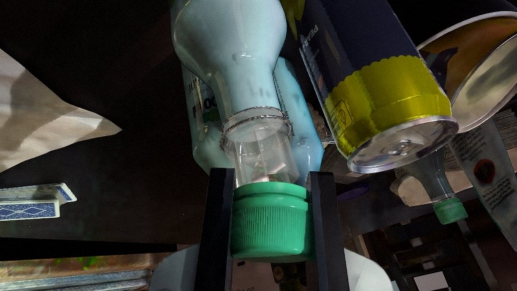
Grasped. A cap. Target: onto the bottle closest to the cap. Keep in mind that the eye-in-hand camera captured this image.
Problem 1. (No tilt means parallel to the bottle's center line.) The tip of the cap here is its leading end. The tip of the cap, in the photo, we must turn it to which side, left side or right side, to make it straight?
left
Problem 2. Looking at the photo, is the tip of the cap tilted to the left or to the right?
To the right.
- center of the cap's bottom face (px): x=271, y=195
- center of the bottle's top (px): x=268, y=184
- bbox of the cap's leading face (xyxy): [232, 181, 310, 206]
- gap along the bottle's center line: 4 mm
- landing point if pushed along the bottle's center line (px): x=268, y=184
